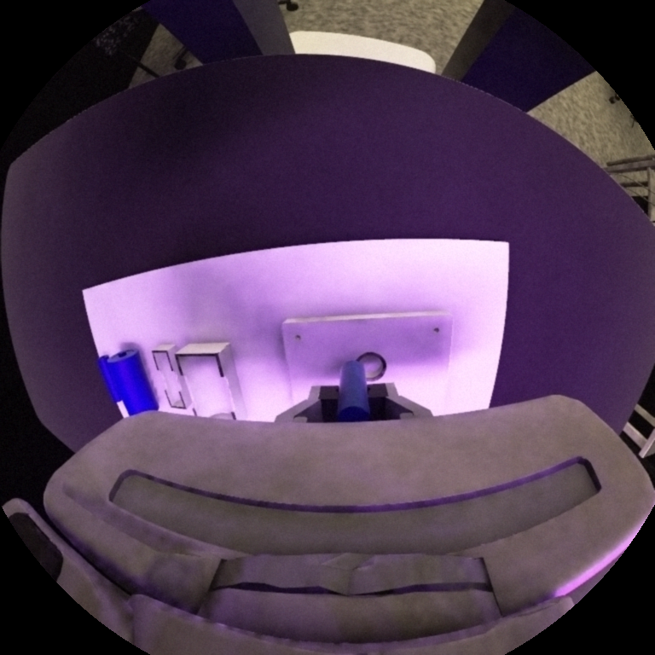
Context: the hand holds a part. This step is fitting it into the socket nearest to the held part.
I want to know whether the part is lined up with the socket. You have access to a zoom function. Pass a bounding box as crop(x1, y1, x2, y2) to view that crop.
crop(300, 330, 400, 430)
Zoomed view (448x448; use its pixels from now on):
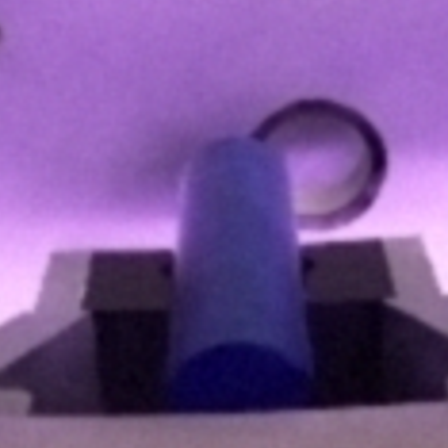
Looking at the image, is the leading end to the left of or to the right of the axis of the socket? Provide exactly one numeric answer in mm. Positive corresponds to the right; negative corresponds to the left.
-11
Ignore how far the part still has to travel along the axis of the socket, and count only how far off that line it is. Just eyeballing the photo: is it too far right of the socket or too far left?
It's too far left.
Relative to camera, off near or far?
Near
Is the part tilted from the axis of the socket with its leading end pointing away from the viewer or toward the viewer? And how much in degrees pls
0°
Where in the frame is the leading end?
(236, 184)
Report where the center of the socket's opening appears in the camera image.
(313, 167)
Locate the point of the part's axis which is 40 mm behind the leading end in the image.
(239, 354)
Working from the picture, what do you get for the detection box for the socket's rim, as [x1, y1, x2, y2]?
[256, 114, 370, 217]
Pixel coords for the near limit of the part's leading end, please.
(231, 134)
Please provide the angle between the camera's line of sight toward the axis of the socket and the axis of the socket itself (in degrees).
27°
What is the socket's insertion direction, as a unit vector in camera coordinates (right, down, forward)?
[0.08, -0.31, 0.95]
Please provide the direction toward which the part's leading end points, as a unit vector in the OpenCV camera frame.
[0.08, -0.31, 0.95]
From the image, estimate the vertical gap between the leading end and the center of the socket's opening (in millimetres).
9 mm
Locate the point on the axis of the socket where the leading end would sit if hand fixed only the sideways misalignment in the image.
(318, 195)
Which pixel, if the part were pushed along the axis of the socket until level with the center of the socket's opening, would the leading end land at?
(235, 157)
